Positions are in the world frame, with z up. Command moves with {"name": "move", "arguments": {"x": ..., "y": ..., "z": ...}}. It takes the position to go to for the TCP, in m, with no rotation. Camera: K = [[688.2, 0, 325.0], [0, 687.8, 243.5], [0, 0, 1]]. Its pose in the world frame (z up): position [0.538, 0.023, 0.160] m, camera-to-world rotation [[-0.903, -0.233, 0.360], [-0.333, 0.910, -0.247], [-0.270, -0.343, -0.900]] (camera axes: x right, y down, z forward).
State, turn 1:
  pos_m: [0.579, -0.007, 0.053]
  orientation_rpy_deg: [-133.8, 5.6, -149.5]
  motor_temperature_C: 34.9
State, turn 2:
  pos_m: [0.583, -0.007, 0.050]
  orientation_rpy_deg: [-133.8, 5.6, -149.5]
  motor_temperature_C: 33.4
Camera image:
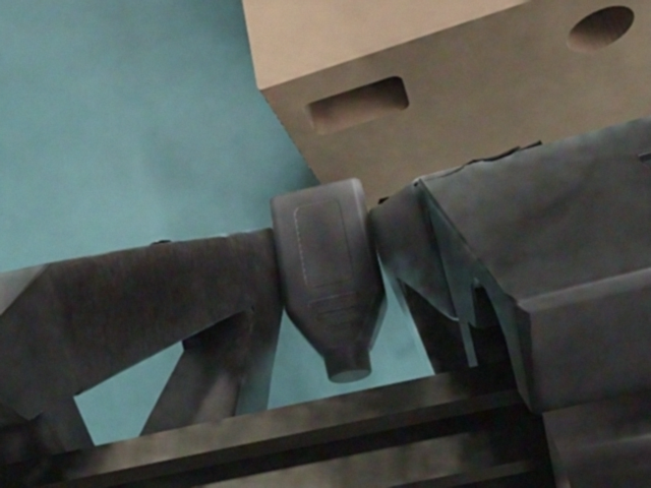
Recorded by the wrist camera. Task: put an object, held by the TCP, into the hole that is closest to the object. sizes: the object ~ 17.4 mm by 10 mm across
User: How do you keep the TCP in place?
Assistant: {"name": "move", "arguments": {"x": 0.583, "y": -0.007, "z": 0.050}}

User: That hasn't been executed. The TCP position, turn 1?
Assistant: [0.579, -0.007, 0.053]

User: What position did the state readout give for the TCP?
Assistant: [0.583, -0.007, 0.050]

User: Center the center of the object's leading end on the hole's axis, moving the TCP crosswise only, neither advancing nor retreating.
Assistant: {"name": "move", "arguments": {"x": 0.573, "y": -0.013, "z": 0.053}}
